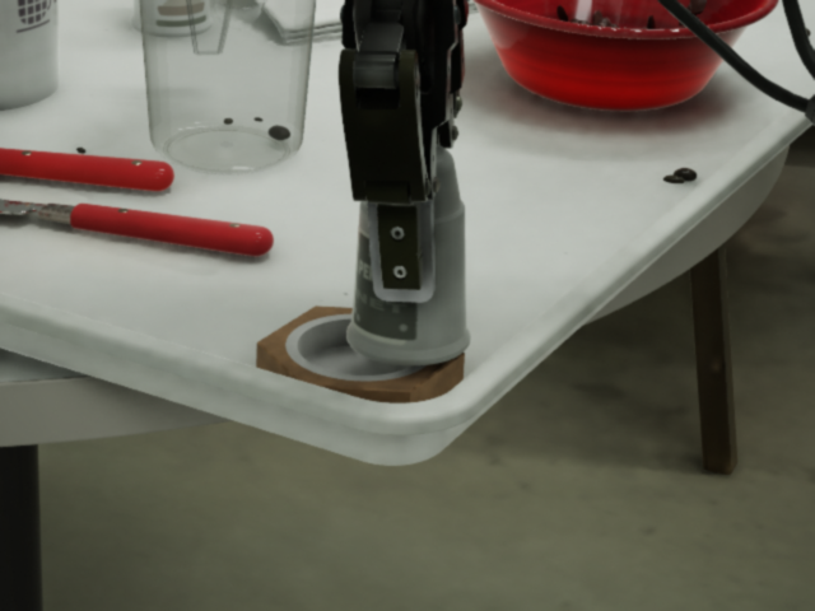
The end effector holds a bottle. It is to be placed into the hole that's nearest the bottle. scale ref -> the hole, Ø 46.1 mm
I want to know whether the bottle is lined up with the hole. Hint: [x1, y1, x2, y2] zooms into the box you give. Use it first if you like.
[240, 120, 640, 520]
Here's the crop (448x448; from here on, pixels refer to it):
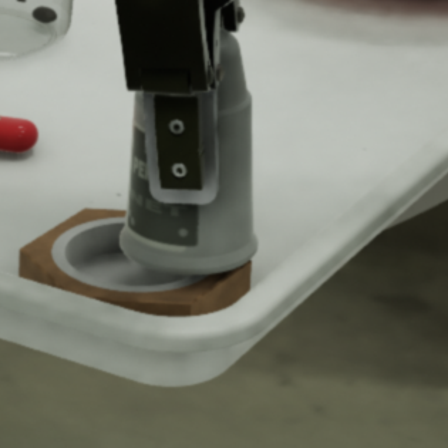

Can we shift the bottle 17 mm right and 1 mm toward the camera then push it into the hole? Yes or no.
No. That move goes the wrong way. Move the bottle 17 mm left and 1 mm toward the camera. Then guide it straight in.
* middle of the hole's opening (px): [135, 253]
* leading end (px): [188, 245]
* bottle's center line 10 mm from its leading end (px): [189, 217]
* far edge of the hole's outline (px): [137, 222]
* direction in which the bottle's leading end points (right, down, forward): [-0.03, 0.91, 0.41]
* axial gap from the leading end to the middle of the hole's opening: 3 mm
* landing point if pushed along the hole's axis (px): [188, 253]
